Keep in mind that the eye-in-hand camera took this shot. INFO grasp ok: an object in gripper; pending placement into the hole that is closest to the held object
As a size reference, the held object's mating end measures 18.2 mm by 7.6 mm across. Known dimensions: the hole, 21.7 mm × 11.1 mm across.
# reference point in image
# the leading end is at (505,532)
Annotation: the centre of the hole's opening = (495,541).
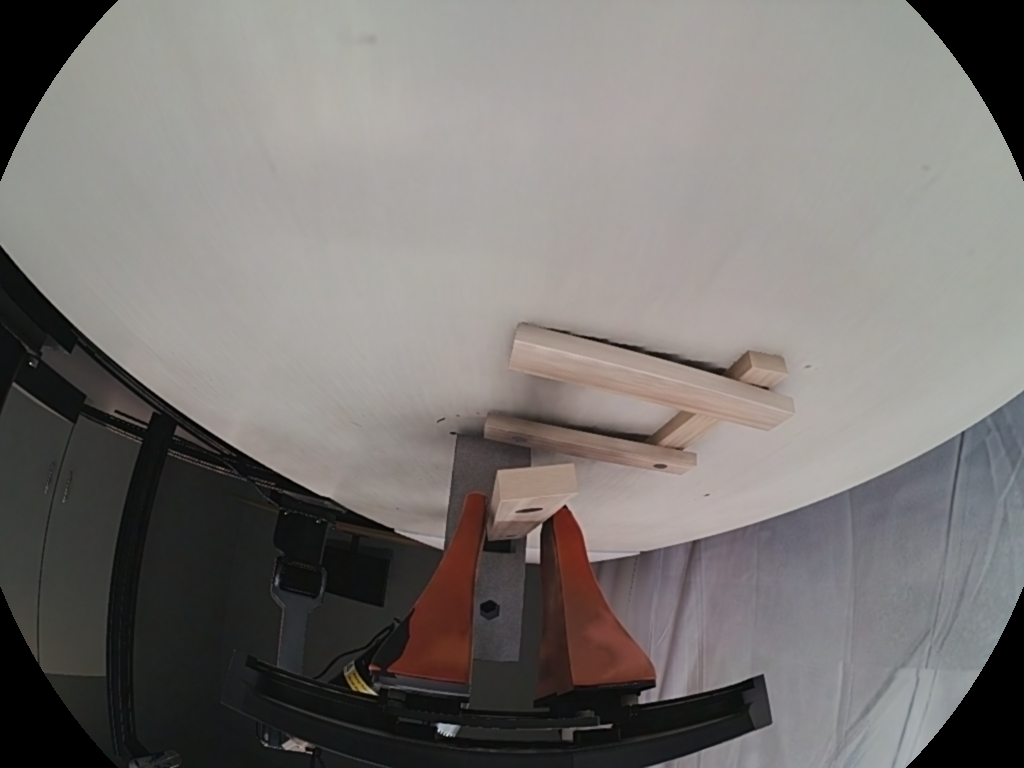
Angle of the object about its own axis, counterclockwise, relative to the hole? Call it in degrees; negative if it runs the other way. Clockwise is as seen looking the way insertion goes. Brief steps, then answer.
Across its leading end, its midline runs from (487,533) to (523,530)
Matched to the hole, that would run from (487,530) to (523,533)
So it's rolled about 10° counterclockwise
Answer: 10
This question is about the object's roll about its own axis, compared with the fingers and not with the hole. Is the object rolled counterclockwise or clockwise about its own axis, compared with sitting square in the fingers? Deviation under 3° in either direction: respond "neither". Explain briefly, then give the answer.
Across its leading end, its midline runs from (487,533) to (523,530)
Square in the fingers, that would run from (487,530) to (523,533)
So it's rolled about 10° counterclockwise
Answer: counterclockwise
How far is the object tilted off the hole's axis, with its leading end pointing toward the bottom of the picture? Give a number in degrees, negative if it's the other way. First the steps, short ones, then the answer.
Leading end at (505,532)
50 mm back along its center line: (514,518)
If it were straight, that would be at (516,520)
The difference has a component of 1.2 px toward the top of the picture
At about 2.58 px/mm, that's 1.2 / 2.58 = 0.5 mm
Its rear end leans asin(0.5 / 50) = 1° that way, so its leading end points toward the bottom of the picture
Answer: 1
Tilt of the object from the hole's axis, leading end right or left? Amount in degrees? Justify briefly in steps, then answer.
Leading end at (505,532)
50 mm back along its center line: (514,518)
If it were straight, that would be at (516,520)
The difference has a component of 2.1 px left
At about 2.65 px/mm, that's 2.1 / 2.65 = 0.8 mm
Its rear end leans asin(0.8 / 50) = 1° that way, so its leading end points right
Answer: right, 1°
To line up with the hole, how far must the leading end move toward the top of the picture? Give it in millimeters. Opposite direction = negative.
-4.6
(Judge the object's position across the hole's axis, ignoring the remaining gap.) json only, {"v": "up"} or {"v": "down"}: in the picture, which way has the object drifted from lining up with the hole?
{"v": "up"}
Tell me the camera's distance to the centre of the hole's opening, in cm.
19.8 cm
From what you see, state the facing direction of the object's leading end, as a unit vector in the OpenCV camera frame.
[-0.08, 0.47, 0.88]
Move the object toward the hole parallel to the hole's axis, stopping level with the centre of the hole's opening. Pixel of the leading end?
(504,532)
